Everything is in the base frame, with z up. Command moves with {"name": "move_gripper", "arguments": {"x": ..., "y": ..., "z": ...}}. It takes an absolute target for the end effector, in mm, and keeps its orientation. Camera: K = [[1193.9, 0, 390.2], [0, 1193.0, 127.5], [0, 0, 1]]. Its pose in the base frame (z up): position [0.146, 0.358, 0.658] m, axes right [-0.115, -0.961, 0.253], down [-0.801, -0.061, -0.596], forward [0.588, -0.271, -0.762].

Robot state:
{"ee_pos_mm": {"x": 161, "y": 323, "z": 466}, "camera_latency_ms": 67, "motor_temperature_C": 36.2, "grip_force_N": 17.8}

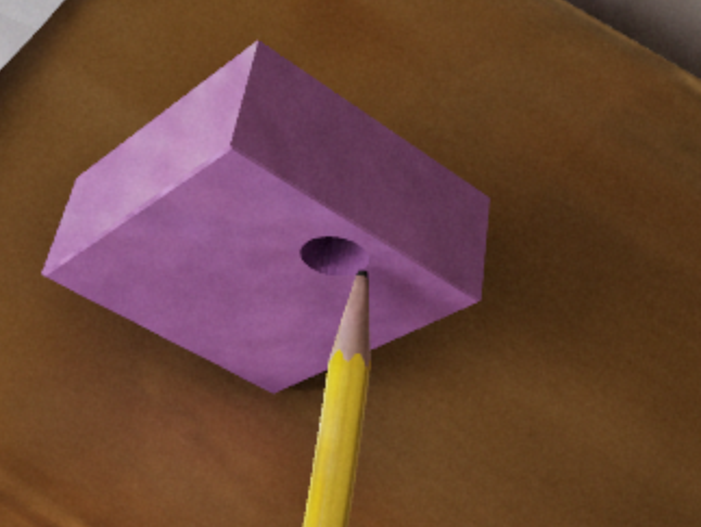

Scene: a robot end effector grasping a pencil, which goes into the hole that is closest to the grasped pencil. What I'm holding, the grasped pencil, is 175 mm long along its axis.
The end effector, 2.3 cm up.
{"name": "move_gripper", "arguments": {"x": 161, "y": 323, "z": 489}}
